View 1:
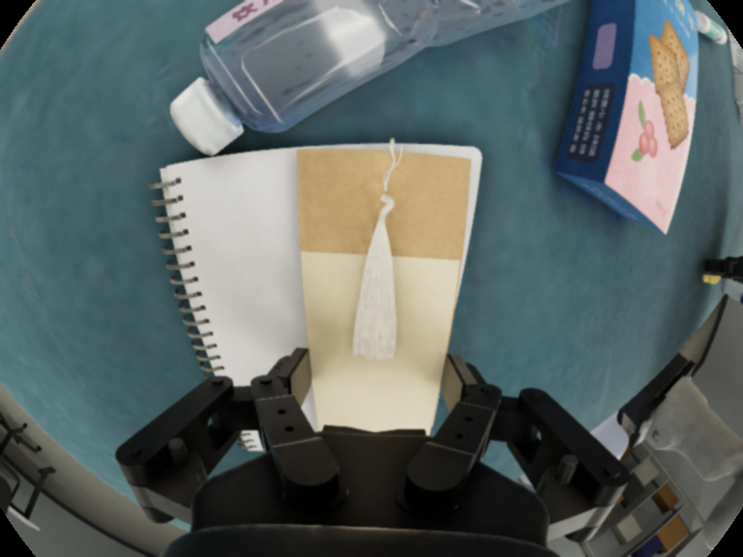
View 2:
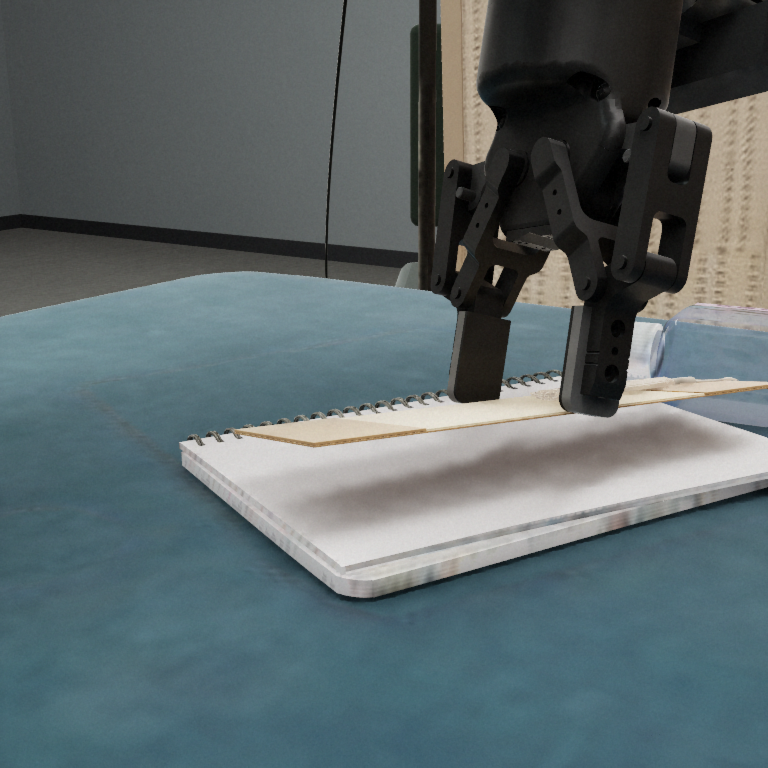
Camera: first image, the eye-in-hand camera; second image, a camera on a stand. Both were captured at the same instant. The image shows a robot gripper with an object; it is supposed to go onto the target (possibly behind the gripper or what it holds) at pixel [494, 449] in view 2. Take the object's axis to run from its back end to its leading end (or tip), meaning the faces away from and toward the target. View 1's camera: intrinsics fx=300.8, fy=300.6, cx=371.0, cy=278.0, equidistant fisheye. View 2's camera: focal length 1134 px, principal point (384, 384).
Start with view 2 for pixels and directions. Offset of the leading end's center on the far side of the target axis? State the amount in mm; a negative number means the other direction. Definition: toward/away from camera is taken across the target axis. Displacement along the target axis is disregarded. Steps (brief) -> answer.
View 2: leading end at (527, 408), target at (494, 449)
View 1: leading end at (376, 367), target at (332, 343)
Let g be the gap along the axis, d the offset away from view 2's camera, and s the offset to the right in view 2
s ≈ 12.6 mm
In view 2 it looks 16.2 mm out along the axis: 0.95 g + 0.32 d = 16.2
In view 1 it looks 21.4 mm across the axis (right is positive): -0.8 d + 0.6 s = 21.4
Solving: g = 22.9 mm, d = -17.3 mm
So: -17.3

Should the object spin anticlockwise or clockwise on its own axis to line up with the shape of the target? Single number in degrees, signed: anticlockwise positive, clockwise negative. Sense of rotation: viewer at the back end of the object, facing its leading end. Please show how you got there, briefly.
Across its leading end, its midline runs from (272, 440) to (729, 383)
Matched to the target, that would run from (274, 440) to (727, 383)
So it's rolled about 1° clockwise
So: 1

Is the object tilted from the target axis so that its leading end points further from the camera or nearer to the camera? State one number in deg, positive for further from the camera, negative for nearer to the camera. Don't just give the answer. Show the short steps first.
If it were straight, the object would be seen about 73° from end-on
It's seen about 85° from end-on
Its back end leans 85 - 73 = 12° further from the camera, so its leading end points nearer to the camera
So: -12

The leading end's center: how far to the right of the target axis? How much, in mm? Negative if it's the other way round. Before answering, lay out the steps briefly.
Leading end at (527, 408), target at (494, 449)
Gap along the axis ≈ 23.1 mm
Pushed straight on, it lands at (526, 465)
Its miss has a component of 31.6 px to the right
Scale that way ≈ 2.51 px/mm
Offset = 31.6 / 2.51 = 12.6 mm
So: 12.6

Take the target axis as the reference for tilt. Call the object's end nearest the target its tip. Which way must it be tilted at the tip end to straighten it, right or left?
left
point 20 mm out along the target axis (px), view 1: (334, 366)
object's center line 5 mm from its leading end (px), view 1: (376, 373)
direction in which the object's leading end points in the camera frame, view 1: [0.05, -0.37, 0.93]
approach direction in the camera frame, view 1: [-0.16, -0.42, 0.90]
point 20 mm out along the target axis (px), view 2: (495, 402)
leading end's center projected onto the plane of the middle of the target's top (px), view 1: (369, 340)

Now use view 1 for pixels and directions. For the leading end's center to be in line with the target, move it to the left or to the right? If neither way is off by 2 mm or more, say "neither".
left
